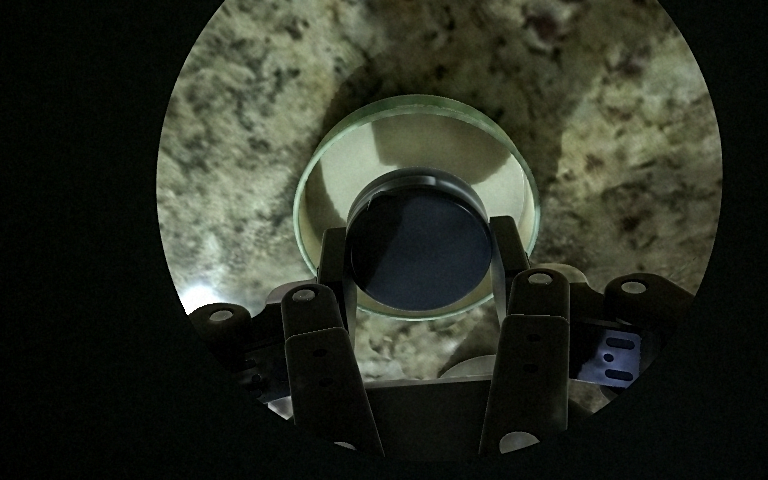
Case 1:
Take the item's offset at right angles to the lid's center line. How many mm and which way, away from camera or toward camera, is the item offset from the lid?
3.8 mm toward the camera.
